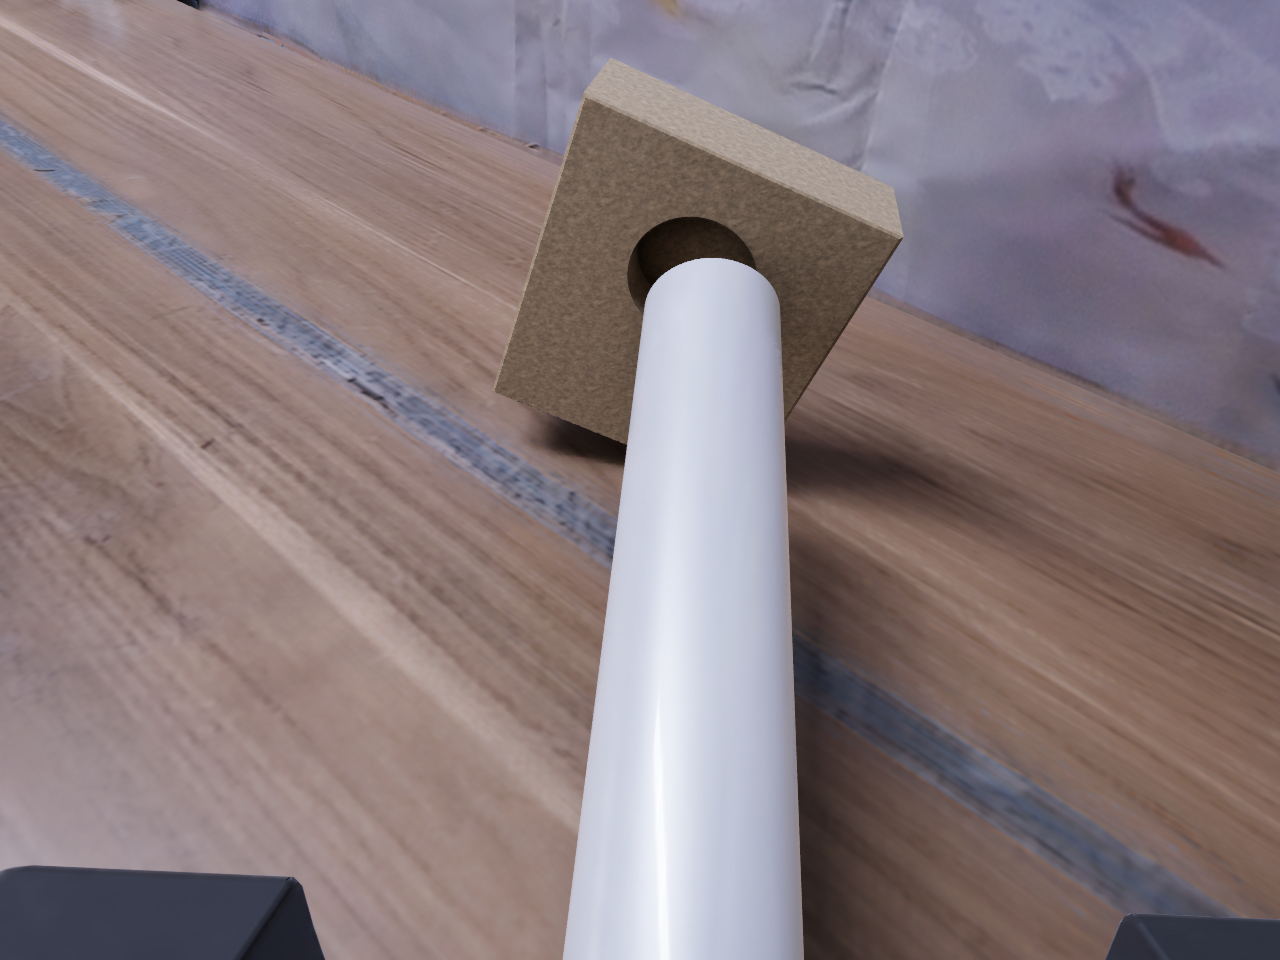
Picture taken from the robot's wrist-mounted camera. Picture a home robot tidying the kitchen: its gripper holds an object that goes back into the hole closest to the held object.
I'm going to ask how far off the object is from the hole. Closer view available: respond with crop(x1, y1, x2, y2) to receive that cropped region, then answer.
crop(270, 20, 940, 690)
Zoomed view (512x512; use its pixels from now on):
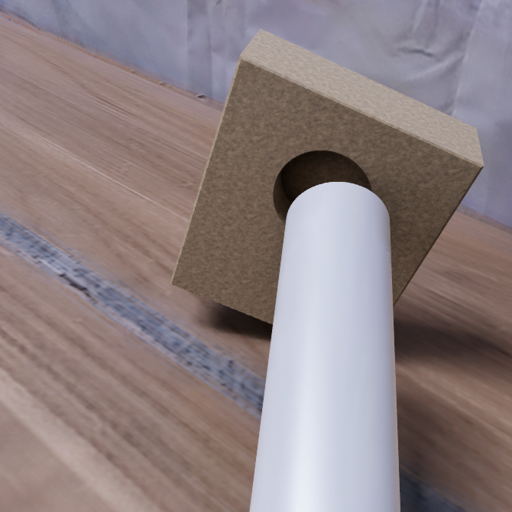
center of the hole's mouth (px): (322, 199)
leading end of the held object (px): (337, 222)
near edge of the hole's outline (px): (332, 151)
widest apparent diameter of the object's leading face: 102 px
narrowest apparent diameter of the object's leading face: 80 px
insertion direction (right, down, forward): [0.16, -0.64, 0.75]
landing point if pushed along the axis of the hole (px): (342, 198)
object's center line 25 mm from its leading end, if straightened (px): (331, 254)
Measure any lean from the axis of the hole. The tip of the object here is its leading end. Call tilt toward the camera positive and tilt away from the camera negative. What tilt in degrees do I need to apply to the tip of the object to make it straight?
-10°
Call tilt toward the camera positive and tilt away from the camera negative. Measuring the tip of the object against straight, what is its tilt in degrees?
+10°
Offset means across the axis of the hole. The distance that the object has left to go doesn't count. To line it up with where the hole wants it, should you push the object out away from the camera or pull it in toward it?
Push out
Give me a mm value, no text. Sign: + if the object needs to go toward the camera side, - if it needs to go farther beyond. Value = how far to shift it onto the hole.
-2
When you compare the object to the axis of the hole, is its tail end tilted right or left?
right
